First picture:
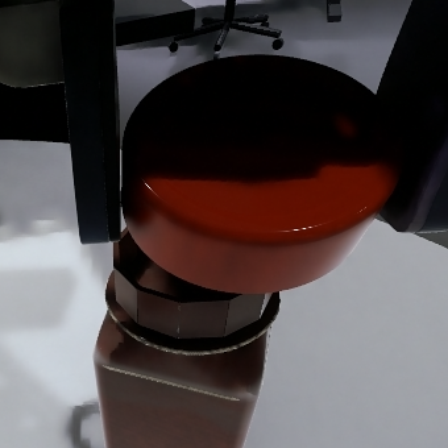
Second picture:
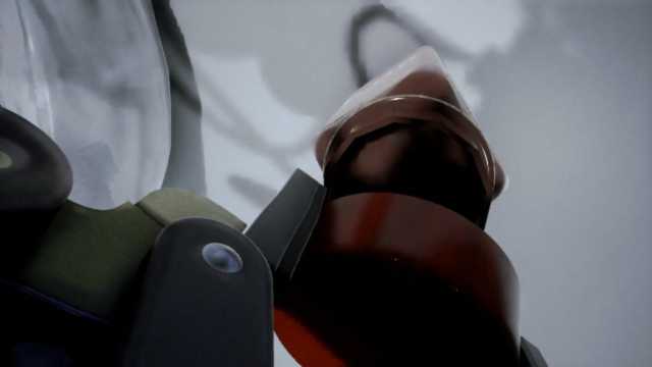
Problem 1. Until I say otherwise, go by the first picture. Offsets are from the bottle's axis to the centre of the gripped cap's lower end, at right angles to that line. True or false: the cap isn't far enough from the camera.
True
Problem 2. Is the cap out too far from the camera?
No
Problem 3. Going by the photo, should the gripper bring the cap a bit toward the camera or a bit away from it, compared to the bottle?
A bit away from the camera, 6.9 mm.
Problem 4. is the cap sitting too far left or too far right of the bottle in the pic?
too far right
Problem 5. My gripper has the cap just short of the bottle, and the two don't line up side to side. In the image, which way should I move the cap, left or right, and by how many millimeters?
Left, 7.8 mm
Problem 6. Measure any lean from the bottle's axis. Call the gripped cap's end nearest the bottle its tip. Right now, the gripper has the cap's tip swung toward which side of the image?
Left
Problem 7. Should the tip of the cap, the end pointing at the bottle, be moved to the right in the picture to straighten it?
Yes
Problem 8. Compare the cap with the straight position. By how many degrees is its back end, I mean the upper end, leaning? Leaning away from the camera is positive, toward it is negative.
-15.7°
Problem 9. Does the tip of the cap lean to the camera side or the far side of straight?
It leans to the far side, by 15.7°.
